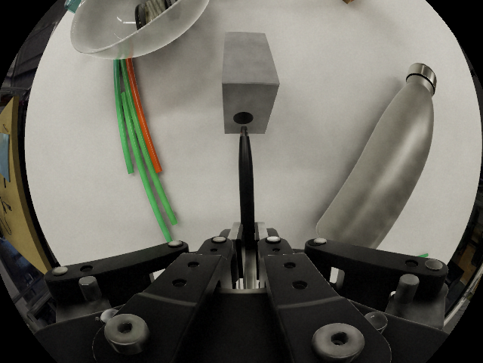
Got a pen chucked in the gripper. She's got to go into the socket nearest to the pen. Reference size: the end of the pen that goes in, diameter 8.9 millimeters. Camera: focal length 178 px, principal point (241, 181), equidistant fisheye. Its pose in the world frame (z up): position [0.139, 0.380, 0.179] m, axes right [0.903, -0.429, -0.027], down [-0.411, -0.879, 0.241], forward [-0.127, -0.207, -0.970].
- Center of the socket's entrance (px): (243, 118)
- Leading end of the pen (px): (243, 126)
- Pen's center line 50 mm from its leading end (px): (247, 207)
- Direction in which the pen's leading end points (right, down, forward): [-0.04, -1.00, -0.06]
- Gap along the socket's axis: 3 mm
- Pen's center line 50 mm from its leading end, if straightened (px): (247, 207)
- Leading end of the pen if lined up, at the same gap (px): (243, 122)
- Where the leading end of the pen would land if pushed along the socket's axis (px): (243, 122)
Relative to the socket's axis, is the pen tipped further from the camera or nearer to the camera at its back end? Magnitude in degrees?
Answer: Further, 21°
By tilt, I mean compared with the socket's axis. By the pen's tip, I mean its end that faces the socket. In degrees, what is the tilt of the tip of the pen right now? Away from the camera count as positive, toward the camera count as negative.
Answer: -21°
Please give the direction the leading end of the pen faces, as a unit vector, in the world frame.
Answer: [0.38, 0.91, -0.18]
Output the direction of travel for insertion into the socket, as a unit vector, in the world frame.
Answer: [0.32, 0.79, -0.53]
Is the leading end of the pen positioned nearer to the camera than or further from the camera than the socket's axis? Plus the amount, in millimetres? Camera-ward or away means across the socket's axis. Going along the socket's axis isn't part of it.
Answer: Further, 4 mm
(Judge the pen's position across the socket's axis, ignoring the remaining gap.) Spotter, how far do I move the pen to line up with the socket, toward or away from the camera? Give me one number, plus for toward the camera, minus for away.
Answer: +4 mm
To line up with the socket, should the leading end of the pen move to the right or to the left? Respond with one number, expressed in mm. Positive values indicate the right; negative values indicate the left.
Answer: 0
